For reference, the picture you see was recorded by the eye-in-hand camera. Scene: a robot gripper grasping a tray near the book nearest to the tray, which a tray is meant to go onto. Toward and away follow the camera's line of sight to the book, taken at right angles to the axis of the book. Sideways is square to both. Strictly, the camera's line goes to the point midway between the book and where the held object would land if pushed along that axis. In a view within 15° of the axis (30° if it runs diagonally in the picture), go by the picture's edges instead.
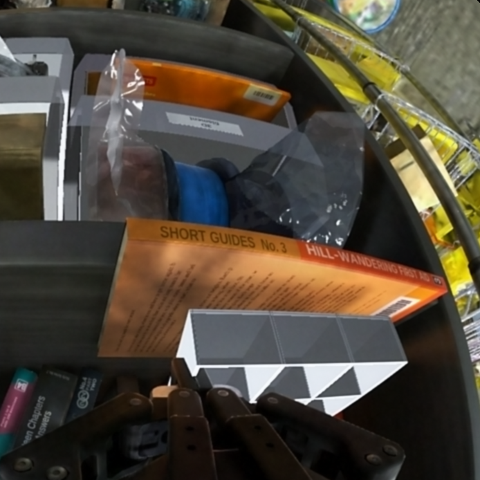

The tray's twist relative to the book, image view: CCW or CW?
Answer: CCW
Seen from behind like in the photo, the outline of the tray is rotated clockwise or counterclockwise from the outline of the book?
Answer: counterclockwise
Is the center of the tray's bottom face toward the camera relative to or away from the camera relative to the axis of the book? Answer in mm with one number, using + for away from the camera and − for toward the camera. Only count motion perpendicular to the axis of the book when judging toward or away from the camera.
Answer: -9.4
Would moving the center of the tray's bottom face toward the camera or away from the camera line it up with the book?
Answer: Away
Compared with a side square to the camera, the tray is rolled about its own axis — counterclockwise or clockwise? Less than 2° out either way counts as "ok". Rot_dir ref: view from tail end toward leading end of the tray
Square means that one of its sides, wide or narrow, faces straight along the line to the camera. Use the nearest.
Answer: Clockwise
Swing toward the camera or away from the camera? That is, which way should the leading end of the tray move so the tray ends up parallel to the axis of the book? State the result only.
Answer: Toward
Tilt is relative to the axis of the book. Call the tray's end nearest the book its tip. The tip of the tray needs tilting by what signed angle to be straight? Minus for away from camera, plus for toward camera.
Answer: +10°
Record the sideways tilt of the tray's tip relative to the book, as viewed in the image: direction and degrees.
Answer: Left, 2°
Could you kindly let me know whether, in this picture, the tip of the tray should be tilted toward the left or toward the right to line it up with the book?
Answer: The tip should be tilted toward the right.
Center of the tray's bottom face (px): x=273, y=355
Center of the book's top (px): x=276, y=323
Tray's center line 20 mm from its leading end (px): x=279, y=387
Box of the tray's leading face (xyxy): [167, 308, 390, 387]
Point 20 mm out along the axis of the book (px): x=282, y=354
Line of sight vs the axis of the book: 71°
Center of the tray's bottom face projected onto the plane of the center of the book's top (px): x=266, y=320
